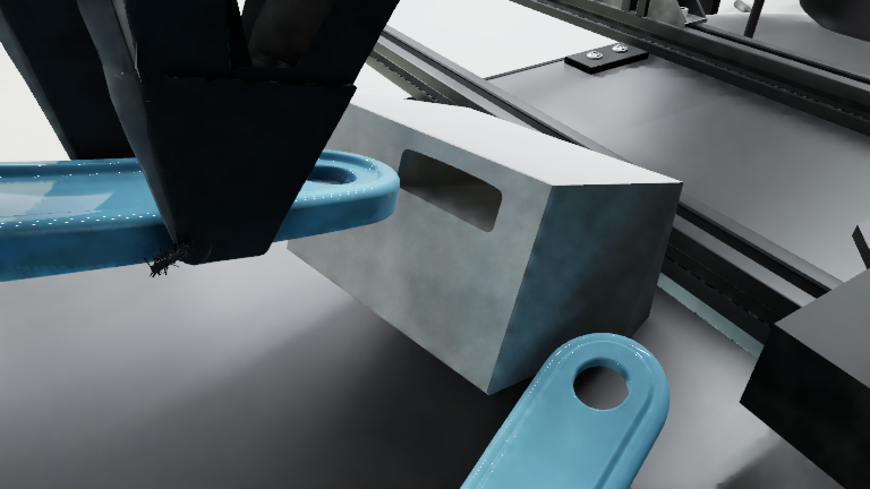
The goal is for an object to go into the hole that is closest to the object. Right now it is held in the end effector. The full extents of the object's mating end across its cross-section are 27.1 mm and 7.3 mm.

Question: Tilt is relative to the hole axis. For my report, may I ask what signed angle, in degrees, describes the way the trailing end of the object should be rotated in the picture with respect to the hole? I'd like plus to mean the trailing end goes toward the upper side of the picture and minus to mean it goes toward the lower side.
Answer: +4°
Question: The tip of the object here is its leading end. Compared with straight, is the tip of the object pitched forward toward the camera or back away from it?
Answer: The tip is pitched forward toward the camera.
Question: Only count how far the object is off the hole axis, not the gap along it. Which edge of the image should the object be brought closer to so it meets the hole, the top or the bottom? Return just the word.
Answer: bottom
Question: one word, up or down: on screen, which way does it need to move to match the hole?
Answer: down
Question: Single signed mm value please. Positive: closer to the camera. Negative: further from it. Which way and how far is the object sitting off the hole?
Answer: -5
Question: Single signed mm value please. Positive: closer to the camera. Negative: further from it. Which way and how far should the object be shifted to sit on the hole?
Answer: 5
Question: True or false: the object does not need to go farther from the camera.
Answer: True
